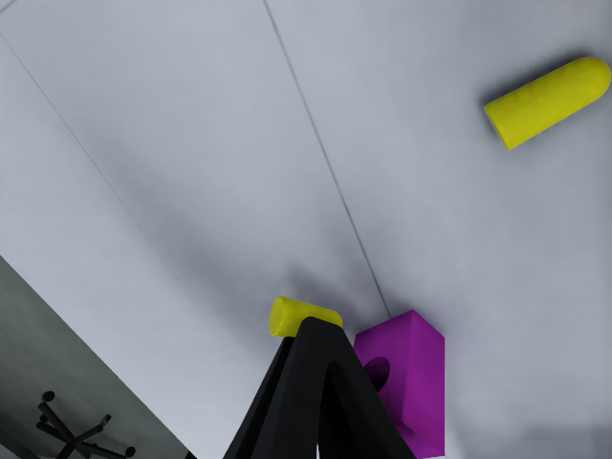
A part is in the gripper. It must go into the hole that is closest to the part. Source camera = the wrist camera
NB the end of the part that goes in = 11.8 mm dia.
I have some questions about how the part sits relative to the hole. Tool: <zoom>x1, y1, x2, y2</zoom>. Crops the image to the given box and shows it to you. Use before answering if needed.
<zoom>240, 249, 450, 459</zoom>
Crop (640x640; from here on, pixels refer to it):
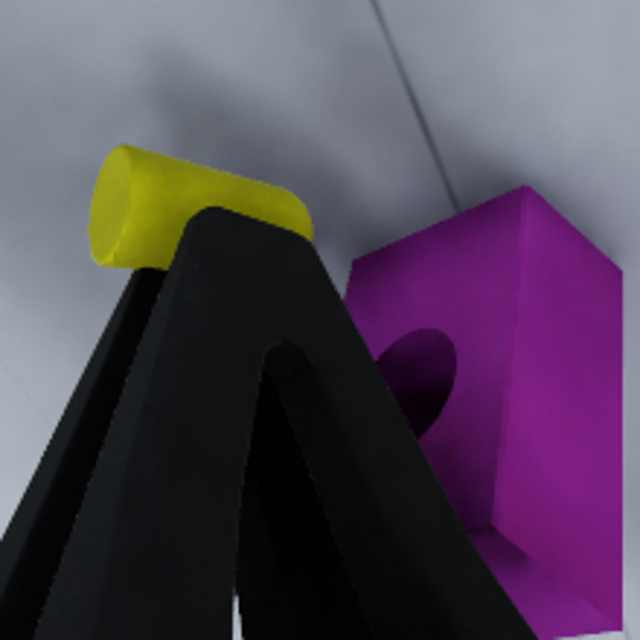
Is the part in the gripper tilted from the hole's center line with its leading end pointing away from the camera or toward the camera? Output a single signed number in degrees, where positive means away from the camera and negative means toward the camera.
6
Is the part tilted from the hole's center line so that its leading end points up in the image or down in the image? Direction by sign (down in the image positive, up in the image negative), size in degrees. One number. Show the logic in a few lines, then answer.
Leading end at [306, 239]
20 mm back along its center line: [147, 210]
If it were straight, that would be at [180, 132]
The difference has a component of 80.6 px down in the image
At about 9.2 px/mm, that's 80.6 / 9.2 = 8.8 mm
Its back end leans asin(8.8 / 20) = 26° that way, so its leading end points up in the image
Final answer: -26
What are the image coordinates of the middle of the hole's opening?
[403, 389]
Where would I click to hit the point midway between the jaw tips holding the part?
[225, 241]
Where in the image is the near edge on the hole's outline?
[436, 419]
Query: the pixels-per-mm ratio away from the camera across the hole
5.1
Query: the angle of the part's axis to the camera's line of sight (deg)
61°
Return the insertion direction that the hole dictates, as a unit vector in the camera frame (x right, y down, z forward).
[0.73, 0.65, 0.22]
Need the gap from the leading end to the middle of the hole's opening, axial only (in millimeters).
21.2 mm
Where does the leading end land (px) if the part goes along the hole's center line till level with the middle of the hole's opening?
[430, 344]
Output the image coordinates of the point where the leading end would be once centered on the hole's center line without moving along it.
[276, 284]
